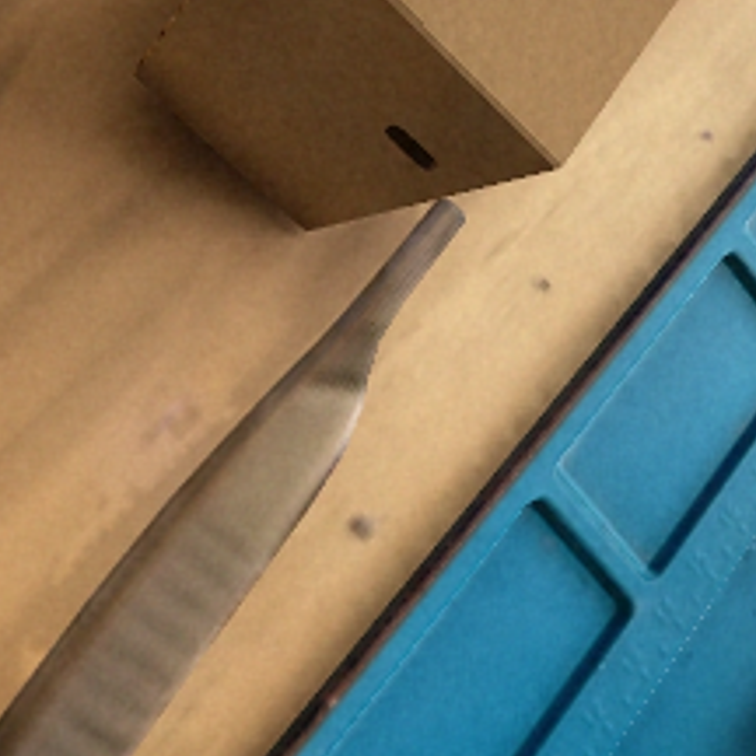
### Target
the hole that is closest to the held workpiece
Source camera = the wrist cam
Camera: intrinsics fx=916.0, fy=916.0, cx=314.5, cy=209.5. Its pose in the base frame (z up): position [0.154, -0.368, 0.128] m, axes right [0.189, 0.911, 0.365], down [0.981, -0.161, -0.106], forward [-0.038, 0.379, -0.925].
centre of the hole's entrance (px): (411, 148)
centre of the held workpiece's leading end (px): (455, 204)
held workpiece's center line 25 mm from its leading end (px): (298, 414)
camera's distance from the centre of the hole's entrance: 9.5 cm
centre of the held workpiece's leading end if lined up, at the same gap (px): (391, 174)
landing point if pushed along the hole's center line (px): (475, 176)
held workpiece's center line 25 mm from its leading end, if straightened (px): (302, 413)
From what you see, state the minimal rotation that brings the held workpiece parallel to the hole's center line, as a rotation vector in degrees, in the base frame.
[-6, -4, -2]
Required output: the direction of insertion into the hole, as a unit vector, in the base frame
[-0.63, 0.78, 0.00]
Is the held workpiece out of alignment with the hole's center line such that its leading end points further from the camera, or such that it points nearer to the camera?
nearer
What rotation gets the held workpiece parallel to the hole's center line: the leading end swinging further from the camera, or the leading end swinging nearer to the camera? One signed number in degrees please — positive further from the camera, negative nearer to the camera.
7
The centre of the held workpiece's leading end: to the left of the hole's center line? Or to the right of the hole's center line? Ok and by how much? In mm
right, 7 mm
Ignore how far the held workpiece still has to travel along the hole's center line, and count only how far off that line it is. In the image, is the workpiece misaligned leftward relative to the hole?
No
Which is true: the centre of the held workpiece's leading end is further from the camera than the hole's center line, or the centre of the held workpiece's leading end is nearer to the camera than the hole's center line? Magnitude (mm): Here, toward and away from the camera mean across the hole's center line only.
nearer, 3 mm
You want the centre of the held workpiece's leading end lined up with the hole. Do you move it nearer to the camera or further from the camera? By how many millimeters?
further, 3 mm
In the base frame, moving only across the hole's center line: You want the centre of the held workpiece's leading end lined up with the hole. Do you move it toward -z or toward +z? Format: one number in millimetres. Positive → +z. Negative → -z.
-5
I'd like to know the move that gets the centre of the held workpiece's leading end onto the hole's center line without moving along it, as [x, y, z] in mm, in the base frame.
[-4.3, -3.4, -5.4]
